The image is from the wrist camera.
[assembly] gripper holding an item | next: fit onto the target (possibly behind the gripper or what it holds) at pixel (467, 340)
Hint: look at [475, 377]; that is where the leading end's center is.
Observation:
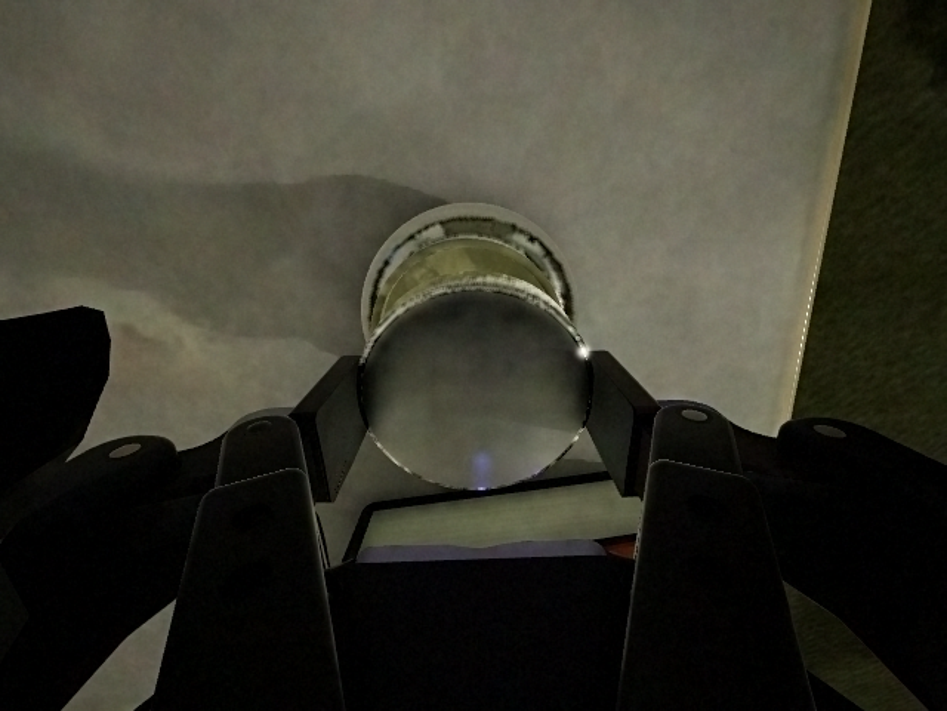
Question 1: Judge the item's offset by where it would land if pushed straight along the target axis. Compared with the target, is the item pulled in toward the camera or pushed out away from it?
Pushed out

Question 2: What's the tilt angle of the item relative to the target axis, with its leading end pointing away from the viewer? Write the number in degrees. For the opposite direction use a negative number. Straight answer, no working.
-5

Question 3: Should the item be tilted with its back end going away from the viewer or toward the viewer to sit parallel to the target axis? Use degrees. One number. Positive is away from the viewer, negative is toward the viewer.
-5

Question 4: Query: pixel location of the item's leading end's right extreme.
[581, 383]

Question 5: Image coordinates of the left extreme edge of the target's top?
[369, 333]

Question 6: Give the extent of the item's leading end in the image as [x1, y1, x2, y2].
[367, 270, 583, 462]

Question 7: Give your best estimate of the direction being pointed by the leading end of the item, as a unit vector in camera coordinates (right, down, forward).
[0.00, -0.42, 0.91]

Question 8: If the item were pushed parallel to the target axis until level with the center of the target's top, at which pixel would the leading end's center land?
[475, 364]

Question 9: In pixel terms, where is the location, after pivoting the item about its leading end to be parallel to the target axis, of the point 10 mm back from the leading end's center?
[474, 392]

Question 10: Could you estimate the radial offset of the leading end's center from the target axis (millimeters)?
8.5 mm

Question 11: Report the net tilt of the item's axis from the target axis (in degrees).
5°
